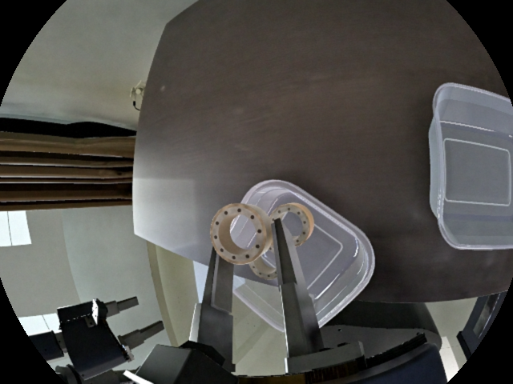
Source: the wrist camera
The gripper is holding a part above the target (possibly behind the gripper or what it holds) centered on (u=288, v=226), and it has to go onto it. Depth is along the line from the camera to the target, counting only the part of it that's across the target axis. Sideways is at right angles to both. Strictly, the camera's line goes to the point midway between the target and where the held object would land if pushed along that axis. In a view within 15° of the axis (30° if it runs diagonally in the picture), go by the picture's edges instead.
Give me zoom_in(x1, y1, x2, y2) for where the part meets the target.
zoom_in(200, 170, 330, 300)
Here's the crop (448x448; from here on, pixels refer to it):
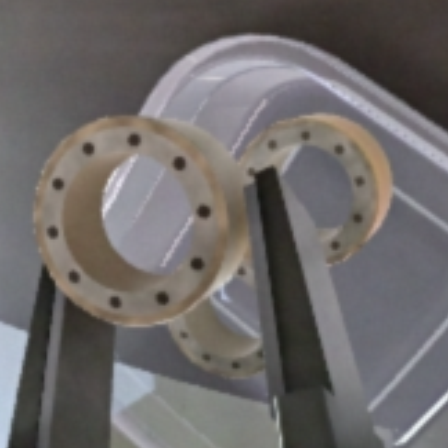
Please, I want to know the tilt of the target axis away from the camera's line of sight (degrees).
22
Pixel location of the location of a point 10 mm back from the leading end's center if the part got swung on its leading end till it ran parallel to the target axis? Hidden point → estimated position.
[132, 222]
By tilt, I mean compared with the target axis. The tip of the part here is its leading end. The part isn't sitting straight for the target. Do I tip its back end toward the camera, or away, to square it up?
Away
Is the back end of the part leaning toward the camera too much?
Yes
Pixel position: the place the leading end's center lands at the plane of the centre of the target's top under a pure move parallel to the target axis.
[245, 181]
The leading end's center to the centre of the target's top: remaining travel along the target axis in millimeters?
44.8 mm
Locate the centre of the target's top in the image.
[303, 194]
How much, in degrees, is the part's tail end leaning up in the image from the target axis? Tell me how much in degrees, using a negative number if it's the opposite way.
0
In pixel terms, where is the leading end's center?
[159, 212]
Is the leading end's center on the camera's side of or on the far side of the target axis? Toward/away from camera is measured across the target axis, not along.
Far side
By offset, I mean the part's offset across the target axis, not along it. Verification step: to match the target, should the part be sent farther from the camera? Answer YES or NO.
NO
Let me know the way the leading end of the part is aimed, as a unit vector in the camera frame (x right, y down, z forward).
[0.32, 0.09, 0.94]
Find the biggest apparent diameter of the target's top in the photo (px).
153
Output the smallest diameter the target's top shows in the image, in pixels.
143
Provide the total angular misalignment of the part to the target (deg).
12
